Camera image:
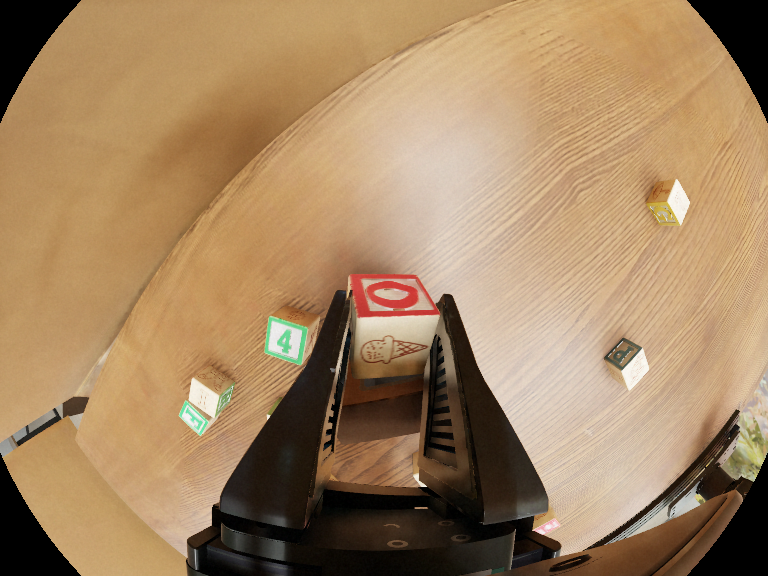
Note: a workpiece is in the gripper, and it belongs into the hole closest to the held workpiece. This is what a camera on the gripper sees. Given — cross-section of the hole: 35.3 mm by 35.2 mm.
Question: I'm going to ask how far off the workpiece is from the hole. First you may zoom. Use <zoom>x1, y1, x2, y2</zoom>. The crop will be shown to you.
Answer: <zoom>270, 240, 530, 500</zoom>
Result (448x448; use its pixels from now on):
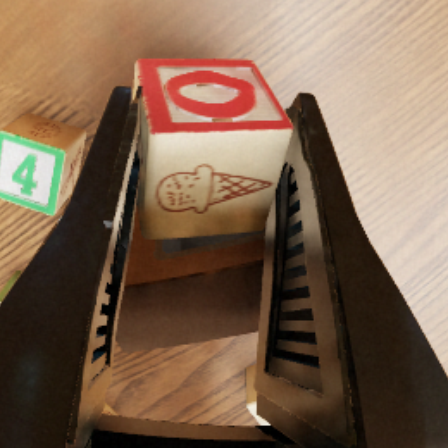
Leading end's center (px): [193, 193]
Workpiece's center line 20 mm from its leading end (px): [203, 129]
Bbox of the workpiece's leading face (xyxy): [128, 153, 266, 241]
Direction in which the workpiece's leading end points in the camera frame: [-0.12, 0.86, 0.50]
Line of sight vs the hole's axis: 52.7 degrees
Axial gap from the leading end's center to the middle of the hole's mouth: 15.5 mm
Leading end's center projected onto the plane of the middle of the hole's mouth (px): [208, 237]
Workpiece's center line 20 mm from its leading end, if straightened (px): [171, 125]
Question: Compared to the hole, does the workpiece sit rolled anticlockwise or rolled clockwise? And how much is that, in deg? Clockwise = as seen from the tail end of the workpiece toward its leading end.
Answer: 10.2 degrees anticlockwise
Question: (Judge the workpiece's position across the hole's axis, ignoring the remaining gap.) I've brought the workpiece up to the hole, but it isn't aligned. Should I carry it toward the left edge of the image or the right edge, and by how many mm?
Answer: The right edge, 6.8 mm
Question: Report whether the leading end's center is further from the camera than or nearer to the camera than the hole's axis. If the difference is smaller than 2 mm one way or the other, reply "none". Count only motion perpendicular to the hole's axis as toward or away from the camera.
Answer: Nearer
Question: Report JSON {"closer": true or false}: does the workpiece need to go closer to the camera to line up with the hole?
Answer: {"closer": false}
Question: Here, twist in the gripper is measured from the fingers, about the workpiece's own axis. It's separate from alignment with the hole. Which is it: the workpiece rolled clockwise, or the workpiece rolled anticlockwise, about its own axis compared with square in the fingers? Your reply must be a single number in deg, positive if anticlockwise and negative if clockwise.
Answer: 11.5
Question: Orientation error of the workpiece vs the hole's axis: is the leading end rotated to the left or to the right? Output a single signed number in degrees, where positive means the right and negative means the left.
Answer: -20.2
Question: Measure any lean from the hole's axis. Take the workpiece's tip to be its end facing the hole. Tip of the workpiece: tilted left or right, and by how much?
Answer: Left by 20.2°
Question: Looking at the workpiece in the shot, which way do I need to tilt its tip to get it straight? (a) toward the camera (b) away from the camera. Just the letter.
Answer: a
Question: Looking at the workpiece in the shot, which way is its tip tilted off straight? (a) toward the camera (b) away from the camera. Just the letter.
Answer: b
